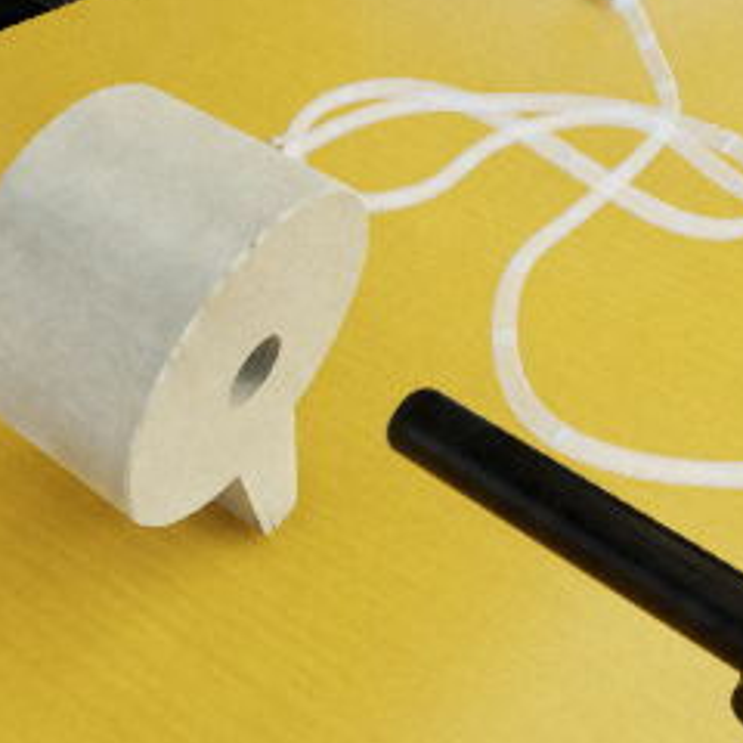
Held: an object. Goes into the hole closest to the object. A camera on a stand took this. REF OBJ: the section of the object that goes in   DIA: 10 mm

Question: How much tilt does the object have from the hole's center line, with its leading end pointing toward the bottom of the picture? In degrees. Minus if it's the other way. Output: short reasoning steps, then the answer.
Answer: Leading end at (398, 410)
30 mm back along its center line: (605, 538)
If it were straight, that would be at (607, 536)
The difference has a component of 2.7 px toward the bottom of the picture
At about 8.39 px/mm, that's 2.7 / 8.39 = 0.3 mm
Its tail end leans asin(0.3 / 30) = 1° that way, so its leading end points toward the top of the picture
So: -1
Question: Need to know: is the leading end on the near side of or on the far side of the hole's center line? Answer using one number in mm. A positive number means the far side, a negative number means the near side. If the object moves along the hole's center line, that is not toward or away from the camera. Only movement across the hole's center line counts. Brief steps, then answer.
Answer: Leading end at (398, 410), hole at (254, 372)
Gap along the axis ≈ 22.6 mm
Pushed straight in, it lands at (265, 330)
Its miss has a component of 13.7 px to the near side
Scale that way ≈ 2.23 px/mm
Offset = 13.7 / 2.23 = 6.1 mm
So: -6.1
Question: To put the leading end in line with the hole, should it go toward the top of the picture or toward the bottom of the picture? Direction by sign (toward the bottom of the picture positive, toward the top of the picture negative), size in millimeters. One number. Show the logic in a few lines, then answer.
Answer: Leading end at (398, 410), hole at (254, 372)
Gap along the axis ≈ 22.6 mm
Pushed straight in, it lands at (265, 330)
Its miss has a component of 41.2 px toward the top of the picture
Scale that way ≈ 6.82 px/mm
Offset = 41.2 / 6.82 = 6.0 mm
So: 6.0
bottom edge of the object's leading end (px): (378, 438)
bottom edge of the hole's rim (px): (231, 408)
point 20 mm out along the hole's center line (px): (364, 441)
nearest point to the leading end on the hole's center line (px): (380, 451)
